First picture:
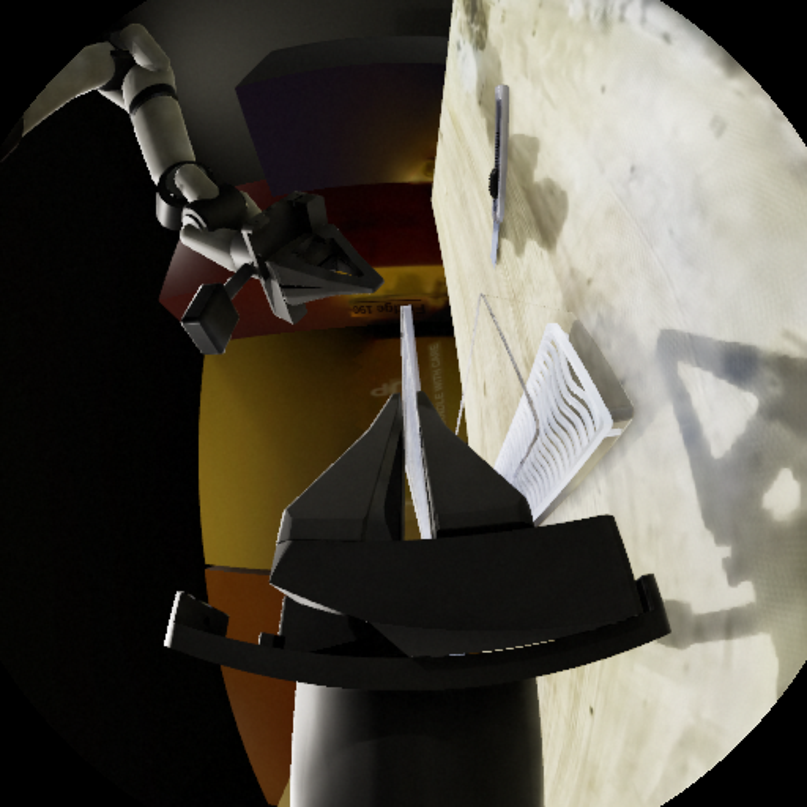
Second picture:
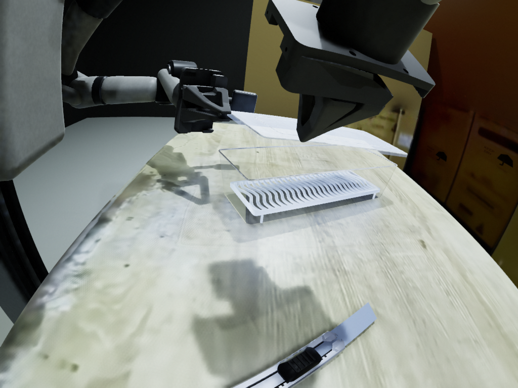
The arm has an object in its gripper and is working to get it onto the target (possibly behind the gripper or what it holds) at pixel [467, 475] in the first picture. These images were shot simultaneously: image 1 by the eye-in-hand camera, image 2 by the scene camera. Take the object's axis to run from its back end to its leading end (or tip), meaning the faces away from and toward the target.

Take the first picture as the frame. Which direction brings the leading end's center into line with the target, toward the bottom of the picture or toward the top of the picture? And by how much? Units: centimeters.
0.55 cm up
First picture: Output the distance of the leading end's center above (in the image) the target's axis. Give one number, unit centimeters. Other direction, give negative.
-0.55
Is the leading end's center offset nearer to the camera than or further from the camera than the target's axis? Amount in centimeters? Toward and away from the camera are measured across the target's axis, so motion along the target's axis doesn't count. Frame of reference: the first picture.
1.21 cm further
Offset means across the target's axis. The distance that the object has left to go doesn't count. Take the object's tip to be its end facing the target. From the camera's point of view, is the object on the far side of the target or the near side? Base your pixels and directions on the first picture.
The far side
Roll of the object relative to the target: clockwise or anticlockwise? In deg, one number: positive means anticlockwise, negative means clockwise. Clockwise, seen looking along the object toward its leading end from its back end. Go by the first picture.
0
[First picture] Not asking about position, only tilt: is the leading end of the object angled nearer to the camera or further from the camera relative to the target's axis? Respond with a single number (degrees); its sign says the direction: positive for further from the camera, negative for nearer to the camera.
-6
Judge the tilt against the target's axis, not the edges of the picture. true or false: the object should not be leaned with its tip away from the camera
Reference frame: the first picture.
false
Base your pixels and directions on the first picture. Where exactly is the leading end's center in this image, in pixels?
[428, 485]
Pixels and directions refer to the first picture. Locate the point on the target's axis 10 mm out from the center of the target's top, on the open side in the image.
[455, 476]
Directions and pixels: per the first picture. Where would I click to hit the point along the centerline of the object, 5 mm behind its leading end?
[422, 486]
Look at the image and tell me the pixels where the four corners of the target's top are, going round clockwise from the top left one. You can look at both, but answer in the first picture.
[479, 287], [541, 429], [456, 570], [444, 489]
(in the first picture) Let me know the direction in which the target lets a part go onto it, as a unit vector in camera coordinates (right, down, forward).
[1.00, -0.07, 0.03]
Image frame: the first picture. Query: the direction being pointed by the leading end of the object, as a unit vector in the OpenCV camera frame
[0.99, -0.09, -0.08]
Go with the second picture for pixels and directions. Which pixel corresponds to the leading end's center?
[330, 136]
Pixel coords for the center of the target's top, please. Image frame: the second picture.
[319, 156]
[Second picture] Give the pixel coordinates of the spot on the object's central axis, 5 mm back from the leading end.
[331, 133]
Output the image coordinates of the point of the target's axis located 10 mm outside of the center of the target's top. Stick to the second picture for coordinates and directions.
[321, 150]
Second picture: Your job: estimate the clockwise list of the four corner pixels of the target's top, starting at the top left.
[216, 149], [356, 144], [399, 165], [247, 180]
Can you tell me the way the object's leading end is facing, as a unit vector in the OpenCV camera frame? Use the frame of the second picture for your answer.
[-0.21, 0.86, 0.46]
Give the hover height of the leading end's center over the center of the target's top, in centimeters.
3.15
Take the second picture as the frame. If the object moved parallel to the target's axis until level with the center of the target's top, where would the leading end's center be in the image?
[326, 156]
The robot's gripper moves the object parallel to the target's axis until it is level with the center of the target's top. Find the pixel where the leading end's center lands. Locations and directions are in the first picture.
[465, 482]
